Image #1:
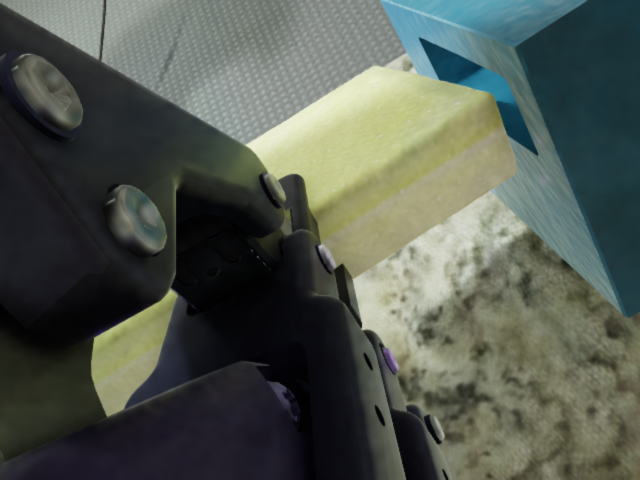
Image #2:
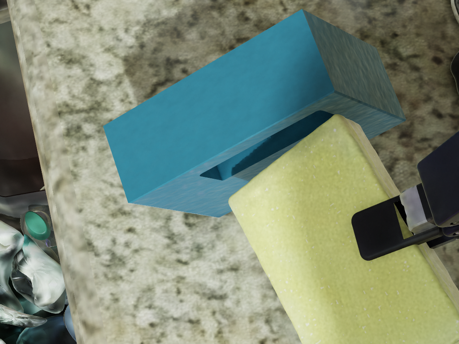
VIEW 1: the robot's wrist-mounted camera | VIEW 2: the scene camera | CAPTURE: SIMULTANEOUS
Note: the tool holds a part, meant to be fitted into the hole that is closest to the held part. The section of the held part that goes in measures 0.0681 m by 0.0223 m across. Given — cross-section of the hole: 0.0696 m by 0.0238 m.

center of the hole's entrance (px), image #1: (469, 87)
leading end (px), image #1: (439, 107)
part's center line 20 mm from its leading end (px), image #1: (380, 144)
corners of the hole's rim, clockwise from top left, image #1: (417, 35), (505, 77), (539, 157), (445, 93)
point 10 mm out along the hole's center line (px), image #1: (439, 105)
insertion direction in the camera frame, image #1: [0.84, -0.52, -0.13]
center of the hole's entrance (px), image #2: (269, 146)
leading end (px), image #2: (290, 159)
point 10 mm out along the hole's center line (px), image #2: (276, 165)
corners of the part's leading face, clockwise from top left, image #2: (225, 196), (336, 110), (357, 121), (249, 204)
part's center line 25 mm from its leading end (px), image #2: (315, 202)
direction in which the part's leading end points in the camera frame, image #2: [-0.42, -0.79, 0.45]
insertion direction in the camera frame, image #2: [-0.32, -0.89, 0.31]
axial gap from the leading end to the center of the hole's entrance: 12.0 mm
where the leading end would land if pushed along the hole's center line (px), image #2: (282, 136)
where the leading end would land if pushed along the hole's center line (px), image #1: (477, 83)
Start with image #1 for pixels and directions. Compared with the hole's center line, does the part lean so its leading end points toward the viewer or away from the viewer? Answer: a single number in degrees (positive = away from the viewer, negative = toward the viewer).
11
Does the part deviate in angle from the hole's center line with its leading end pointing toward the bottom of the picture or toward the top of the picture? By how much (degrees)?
0 degrees
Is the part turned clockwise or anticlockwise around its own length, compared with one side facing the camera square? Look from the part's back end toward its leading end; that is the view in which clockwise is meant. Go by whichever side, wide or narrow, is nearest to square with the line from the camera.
clockwise
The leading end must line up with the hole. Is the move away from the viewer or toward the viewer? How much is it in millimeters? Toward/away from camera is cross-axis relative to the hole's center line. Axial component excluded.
away, 10.3 mm
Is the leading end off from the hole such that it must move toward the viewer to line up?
no
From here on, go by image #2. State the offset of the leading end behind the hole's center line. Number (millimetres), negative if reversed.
-7.1
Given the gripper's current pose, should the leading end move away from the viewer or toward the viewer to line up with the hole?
away
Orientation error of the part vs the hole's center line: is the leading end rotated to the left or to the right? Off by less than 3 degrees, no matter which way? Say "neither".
left
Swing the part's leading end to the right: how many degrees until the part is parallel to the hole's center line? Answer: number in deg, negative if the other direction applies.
8
